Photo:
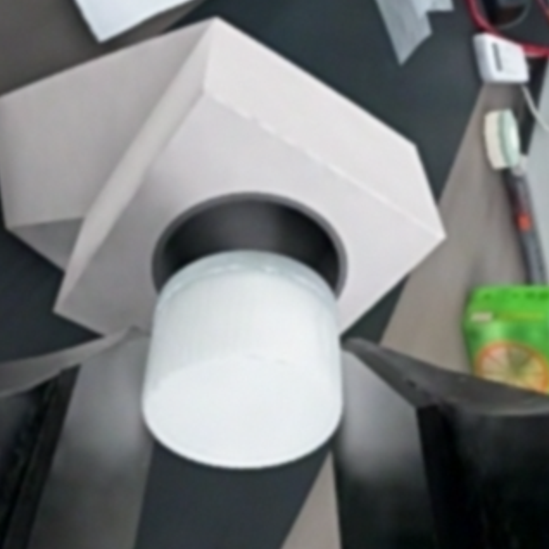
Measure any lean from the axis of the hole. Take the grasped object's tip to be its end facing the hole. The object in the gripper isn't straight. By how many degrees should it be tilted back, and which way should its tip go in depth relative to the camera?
2°, tip away from the camera
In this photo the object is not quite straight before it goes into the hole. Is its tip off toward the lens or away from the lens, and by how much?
Toward the lens, 2°
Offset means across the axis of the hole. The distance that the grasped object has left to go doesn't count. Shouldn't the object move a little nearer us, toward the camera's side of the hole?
Yes
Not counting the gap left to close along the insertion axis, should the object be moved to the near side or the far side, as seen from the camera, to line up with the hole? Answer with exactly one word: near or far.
near
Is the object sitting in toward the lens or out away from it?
out
